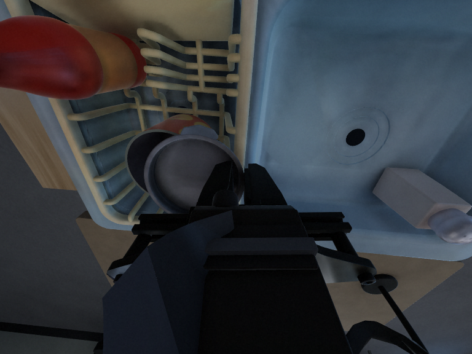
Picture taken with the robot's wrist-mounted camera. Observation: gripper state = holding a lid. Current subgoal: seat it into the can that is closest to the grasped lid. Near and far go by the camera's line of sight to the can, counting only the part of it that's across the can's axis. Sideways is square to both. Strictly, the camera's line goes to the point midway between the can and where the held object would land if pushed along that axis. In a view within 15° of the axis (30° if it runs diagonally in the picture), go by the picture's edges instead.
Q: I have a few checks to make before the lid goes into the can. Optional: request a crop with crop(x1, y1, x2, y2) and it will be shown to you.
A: crop(60, 50, 320, 310)
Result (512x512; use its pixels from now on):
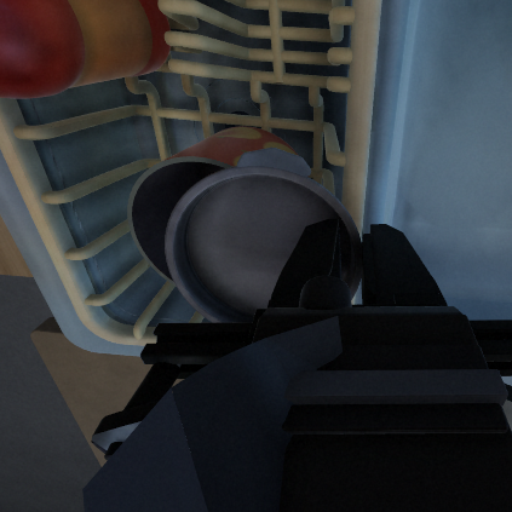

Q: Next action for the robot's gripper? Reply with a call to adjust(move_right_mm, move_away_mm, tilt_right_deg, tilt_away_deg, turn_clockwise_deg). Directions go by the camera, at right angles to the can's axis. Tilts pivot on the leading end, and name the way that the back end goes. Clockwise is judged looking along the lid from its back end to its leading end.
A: adjust(-20.5, 15.9, -2, 7, 0)

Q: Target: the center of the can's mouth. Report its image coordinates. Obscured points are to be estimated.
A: (210, 238)

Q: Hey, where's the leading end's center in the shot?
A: (270, 252)

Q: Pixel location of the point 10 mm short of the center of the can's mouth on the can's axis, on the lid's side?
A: (199, 251)

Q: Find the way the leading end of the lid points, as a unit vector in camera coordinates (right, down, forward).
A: [-0.03, -0.44, 0.90]

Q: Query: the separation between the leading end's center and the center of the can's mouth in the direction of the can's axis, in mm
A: 9.8 mm

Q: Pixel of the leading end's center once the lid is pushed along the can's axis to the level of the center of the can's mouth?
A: (277, 239)

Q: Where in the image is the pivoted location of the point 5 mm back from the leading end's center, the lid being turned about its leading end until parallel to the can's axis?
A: (266, 259)
